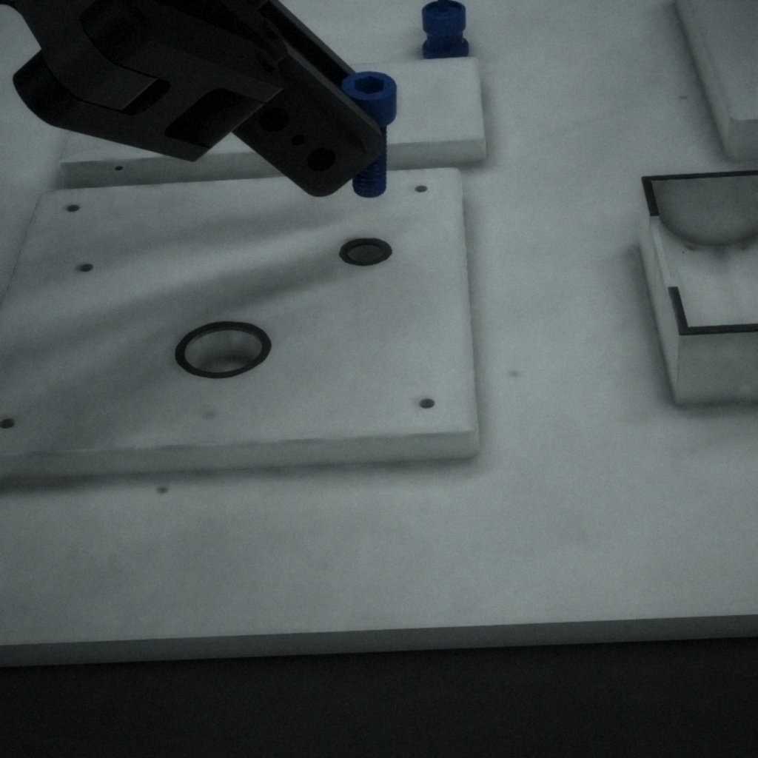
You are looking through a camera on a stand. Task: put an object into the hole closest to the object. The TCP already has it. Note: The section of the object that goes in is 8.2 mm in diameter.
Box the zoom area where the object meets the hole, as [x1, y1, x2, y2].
[220, 80, 450, 310]
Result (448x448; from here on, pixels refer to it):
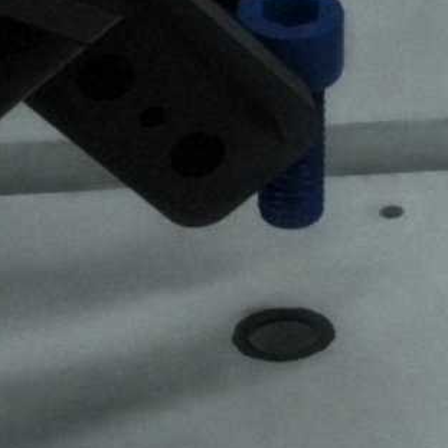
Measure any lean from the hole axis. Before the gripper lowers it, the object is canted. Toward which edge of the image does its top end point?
Right
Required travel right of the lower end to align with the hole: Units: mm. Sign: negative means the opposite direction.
-2.2
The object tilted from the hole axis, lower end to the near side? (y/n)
no
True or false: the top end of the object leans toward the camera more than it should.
True
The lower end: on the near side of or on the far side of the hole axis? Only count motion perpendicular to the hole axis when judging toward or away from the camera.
far side
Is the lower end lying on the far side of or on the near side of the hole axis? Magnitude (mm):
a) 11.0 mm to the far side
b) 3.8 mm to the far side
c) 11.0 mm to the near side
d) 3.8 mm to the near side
b
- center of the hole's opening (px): [283, 334]
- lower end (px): [290, 210]
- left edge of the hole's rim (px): [247, 337]
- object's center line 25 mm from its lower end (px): [290, 34]
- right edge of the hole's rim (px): [318, 331]
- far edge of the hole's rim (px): [281, 315]
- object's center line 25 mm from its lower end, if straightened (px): [276, 26]
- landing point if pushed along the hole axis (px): [299, 316]
